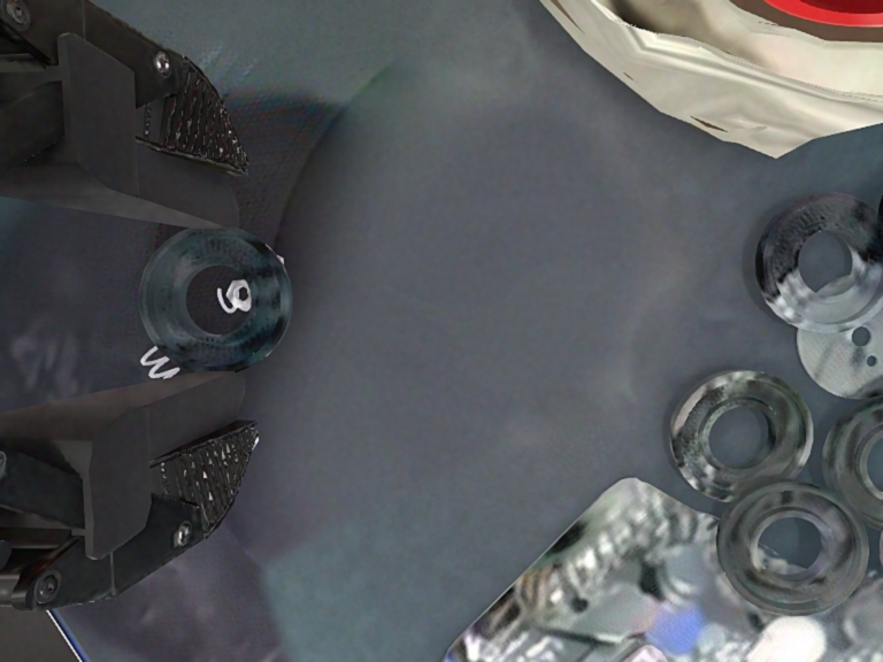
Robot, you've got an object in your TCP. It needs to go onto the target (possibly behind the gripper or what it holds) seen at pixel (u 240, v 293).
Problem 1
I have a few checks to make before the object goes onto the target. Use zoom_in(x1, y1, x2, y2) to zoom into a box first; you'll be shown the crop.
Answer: zoom_in(130, 160, 350, 380)
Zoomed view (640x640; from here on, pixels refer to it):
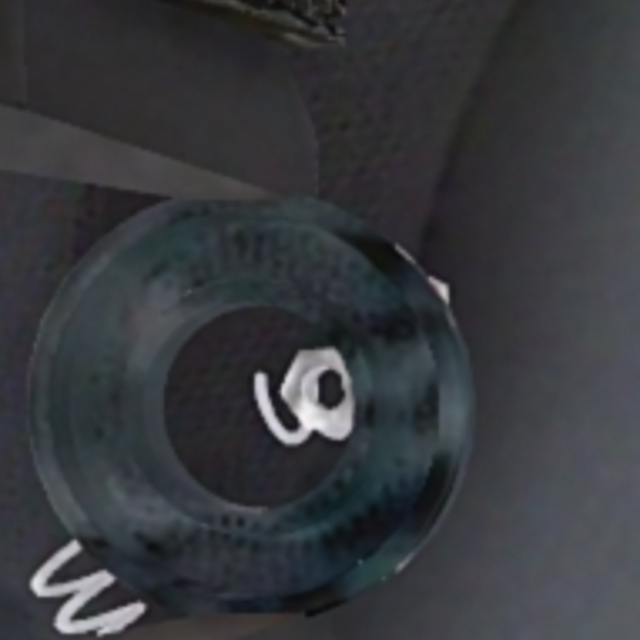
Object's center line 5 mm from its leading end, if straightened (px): (247, 406)

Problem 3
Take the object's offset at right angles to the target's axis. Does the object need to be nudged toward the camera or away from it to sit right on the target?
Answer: Toward it

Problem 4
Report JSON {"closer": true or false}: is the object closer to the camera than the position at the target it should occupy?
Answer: {"closer": false}
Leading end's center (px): (265, 407)

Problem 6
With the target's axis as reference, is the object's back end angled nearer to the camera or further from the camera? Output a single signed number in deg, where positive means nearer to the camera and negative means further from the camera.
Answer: 0
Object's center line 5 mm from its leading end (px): (248, 406)
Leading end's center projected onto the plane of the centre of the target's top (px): (274, 407)
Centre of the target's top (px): (323, 386)
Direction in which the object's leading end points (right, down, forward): [0.00, -0.04, 1.00]
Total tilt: 1°
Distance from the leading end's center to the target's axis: 6.0 mm
